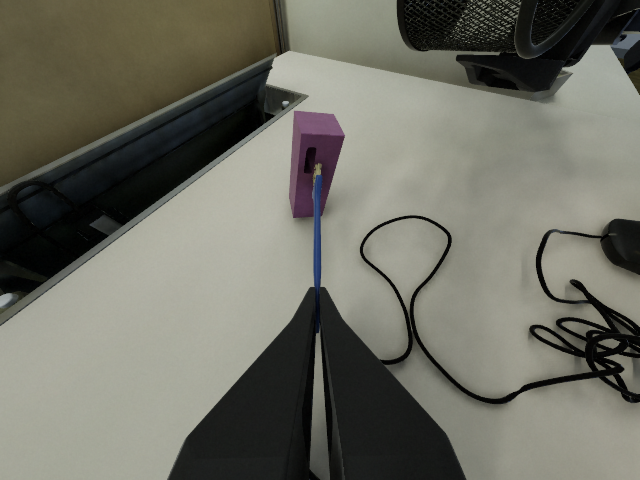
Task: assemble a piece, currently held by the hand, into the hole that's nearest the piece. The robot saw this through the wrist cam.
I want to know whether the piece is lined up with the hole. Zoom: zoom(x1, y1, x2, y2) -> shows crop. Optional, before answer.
zoom(260, 110, 410, 260)
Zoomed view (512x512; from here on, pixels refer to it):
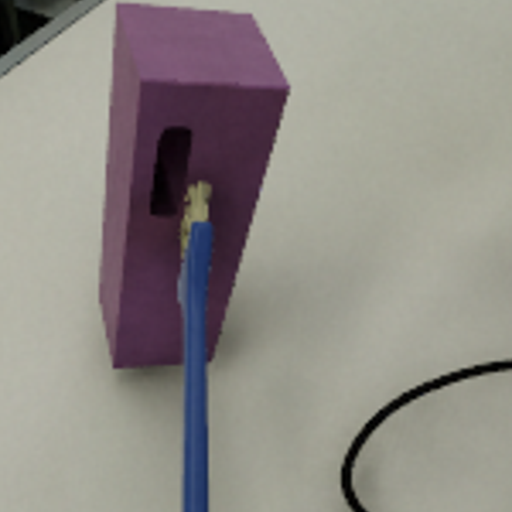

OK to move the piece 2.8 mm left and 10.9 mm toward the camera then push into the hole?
Not yet. Swing the piece's rear end 12.0° right and 3.6° away from the camera, pivoting on its leading end. Then make that move, and push it straight in.

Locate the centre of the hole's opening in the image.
(170, 174)

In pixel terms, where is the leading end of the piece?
(194, 210)

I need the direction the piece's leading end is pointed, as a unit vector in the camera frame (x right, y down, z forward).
[-0.01, -0.85, 0.53]

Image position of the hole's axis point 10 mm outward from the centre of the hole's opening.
(179, 202)

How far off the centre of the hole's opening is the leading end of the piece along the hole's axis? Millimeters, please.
1.3 mm

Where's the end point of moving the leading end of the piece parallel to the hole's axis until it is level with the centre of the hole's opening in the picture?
(193, 206)
